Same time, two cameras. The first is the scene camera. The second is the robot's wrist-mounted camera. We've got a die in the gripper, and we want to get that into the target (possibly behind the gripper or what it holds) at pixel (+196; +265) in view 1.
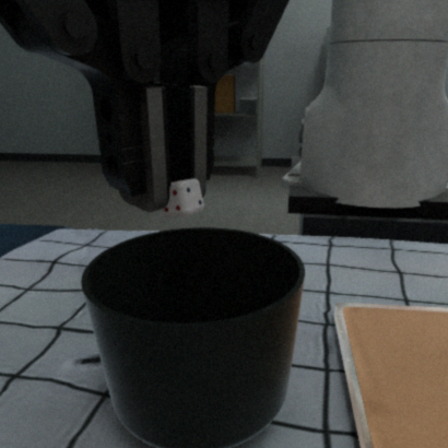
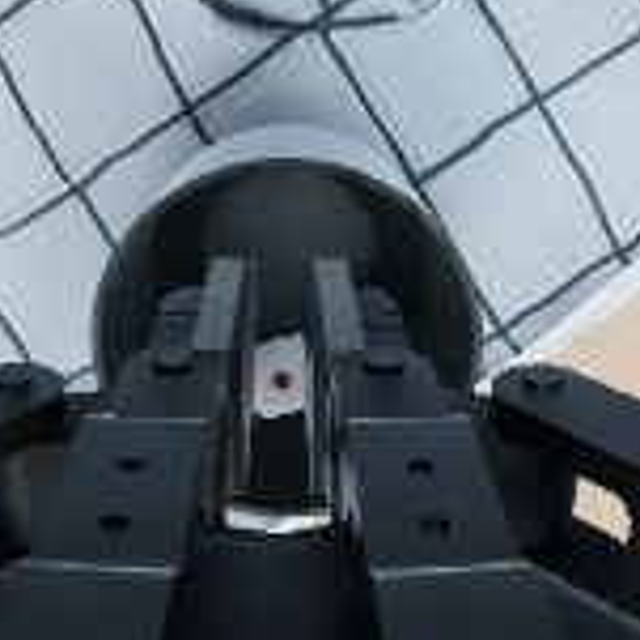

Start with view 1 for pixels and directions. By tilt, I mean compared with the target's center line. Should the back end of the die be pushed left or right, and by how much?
Right, 9°

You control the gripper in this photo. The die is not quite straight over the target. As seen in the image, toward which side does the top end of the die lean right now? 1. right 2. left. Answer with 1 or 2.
2

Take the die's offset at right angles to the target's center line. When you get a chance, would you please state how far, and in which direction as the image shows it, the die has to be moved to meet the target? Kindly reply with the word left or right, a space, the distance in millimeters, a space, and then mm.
right 3.0 mm

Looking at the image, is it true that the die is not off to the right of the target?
Yes

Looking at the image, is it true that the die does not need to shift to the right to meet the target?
No

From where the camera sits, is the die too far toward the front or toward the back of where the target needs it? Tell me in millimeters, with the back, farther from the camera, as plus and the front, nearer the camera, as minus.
+3.2 mm

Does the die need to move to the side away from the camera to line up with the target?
No

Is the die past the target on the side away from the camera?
Yes

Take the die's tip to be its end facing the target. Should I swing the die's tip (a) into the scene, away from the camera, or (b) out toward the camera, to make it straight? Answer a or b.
a
